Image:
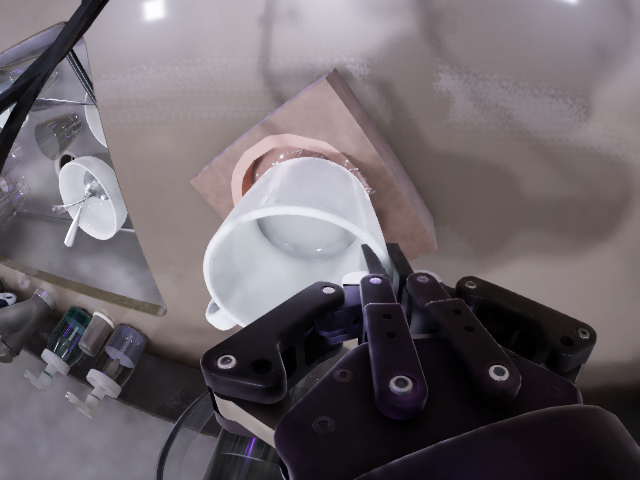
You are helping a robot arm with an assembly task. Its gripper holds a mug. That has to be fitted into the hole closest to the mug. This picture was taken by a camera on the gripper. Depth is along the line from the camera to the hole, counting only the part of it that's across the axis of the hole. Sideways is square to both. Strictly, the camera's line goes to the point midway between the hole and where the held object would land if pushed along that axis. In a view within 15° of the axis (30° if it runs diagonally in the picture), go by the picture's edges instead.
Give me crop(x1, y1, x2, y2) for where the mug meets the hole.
crop(140, 40, 450, 350)
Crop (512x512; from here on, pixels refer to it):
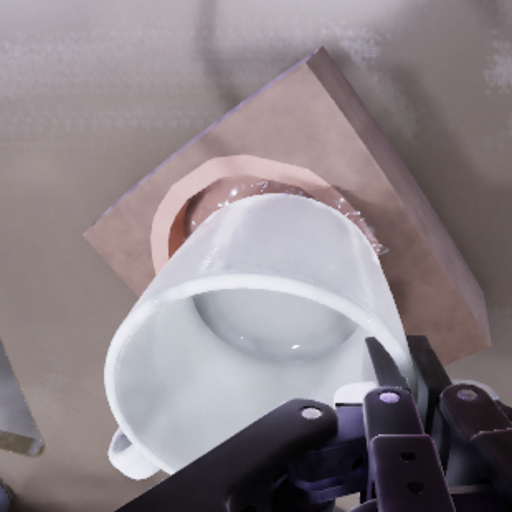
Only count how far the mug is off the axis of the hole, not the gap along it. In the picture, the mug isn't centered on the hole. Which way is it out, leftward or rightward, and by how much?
Rightward, 9.7 mm
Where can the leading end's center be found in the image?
(282, 279)
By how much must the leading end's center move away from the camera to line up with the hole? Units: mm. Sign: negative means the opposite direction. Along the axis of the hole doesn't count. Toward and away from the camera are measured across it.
+9.6
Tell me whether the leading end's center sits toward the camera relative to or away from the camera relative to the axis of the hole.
toward
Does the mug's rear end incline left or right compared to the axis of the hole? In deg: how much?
right, 6°
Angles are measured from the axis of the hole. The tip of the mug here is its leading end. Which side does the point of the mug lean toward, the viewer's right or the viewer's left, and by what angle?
The viewer's left, 6°
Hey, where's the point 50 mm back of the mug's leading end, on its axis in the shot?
(267, 366)
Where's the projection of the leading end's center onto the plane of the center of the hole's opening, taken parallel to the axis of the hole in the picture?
(290, 260)
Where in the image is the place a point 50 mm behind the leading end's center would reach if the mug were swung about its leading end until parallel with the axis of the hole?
(249, 365)
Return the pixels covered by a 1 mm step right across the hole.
2.5
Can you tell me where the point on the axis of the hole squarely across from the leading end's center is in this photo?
(251, 287)
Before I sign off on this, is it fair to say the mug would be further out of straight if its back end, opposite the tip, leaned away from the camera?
No
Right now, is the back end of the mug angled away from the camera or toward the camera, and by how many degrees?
Toward the camera, 3 degrees
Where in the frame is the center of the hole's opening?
(259, 269)
